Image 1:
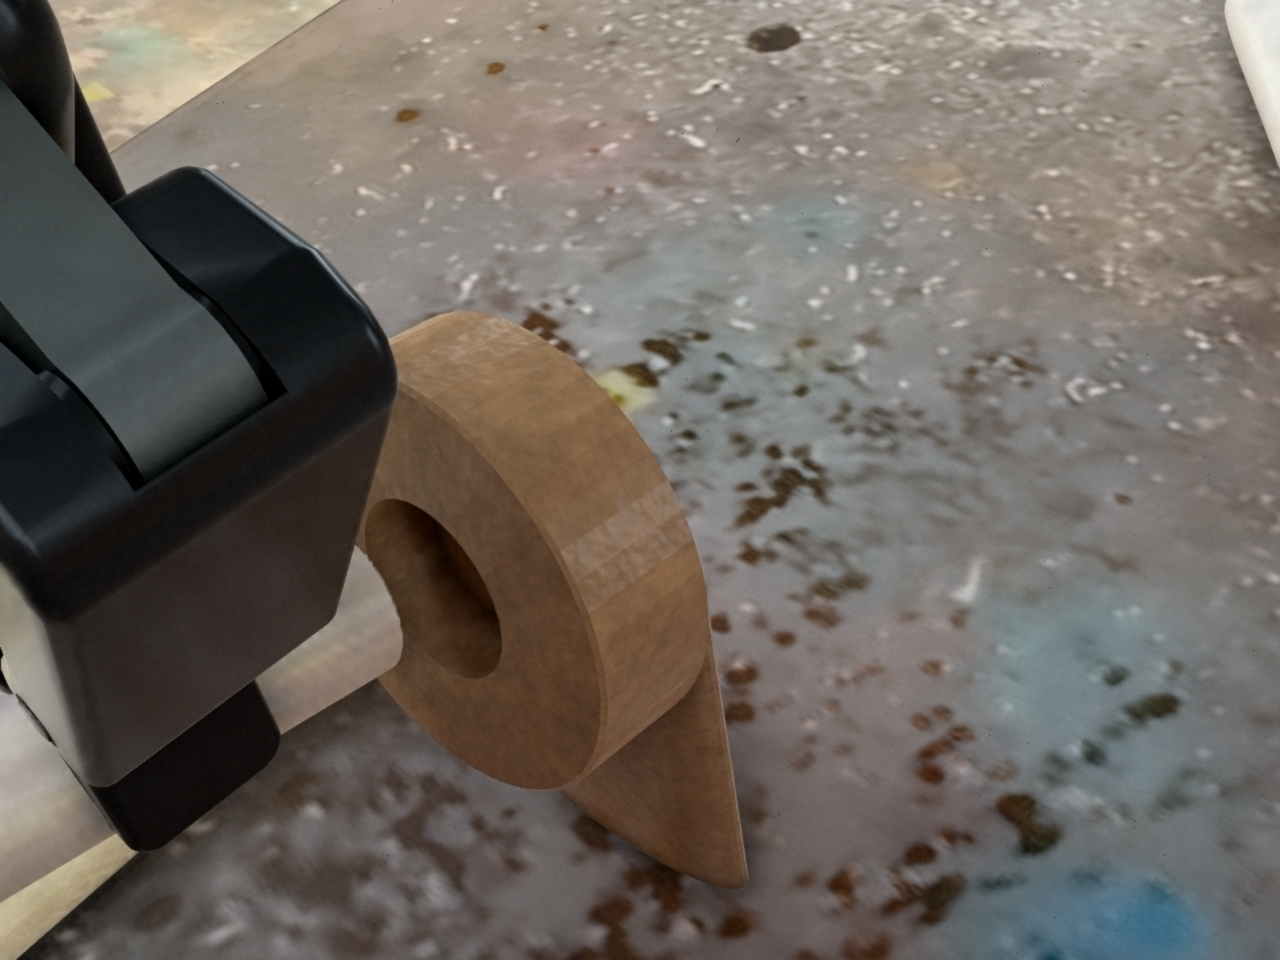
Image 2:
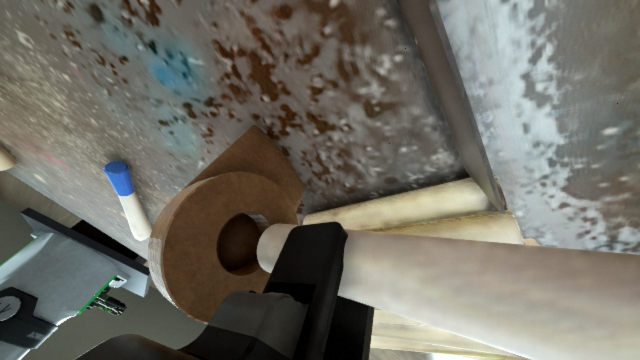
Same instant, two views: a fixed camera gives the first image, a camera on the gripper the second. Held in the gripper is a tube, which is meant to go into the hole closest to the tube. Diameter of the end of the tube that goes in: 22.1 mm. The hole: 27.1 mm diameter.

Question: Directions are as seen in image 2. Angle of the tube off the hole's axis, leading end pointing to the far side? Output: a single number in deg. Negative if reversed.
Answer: -2
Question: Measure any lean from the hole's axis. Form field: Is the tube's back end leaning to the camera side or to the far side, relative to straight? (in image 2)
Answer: The back end leans 2° to the far side.
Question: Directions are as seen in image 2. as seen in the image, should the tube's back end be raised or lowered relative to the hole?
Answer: it should be raised.
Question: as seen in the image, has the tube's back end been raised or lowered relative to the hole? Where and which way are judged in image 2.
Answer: it's been lowered.
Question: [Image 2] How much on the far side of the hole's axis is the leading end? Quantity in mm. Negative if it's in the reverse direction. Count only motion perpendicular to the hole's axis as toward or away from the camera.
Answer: +13.0
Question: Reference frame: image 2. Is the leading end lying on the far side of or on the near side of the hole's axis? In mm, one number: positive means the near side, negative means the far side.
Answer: -13.0
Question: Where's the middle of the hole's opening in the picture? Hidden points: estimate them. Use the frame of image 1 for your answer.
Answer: [431, 590]
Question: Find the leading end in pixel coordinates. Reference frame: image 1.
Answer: [354, 596]
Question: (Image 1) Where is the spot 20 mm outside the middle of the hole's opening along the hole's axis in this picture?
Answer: [309, 668]
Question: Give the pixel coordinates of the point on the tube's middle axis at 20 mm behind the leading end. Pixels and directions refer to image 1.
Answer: [228, 666]
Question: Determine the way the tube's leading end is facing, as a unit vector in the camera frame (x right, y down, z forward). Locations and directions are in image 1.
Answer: [0.71, -0.41, 0.57]
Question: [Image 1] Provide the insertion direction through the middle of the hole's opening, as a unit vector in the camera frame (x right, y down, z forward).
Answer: [0.68, -0.45, 0.58]
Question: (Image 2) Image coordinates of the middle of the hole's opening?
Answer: [247, 242]
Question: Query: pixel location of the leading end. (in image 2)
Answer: [276, 247]
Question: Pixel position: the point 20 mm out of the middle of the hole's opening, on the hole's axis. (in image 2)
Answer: [275, 246]
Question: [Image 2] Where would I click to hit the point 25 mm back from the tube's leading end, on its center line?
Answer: [316, 255]
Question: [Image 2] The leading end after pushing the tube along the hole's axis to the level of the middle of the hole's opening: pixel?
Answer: [271, 246]
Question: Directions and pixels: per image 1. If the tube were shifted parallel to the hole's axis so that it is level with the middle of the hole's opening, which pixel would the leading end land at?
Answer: [378, 581]
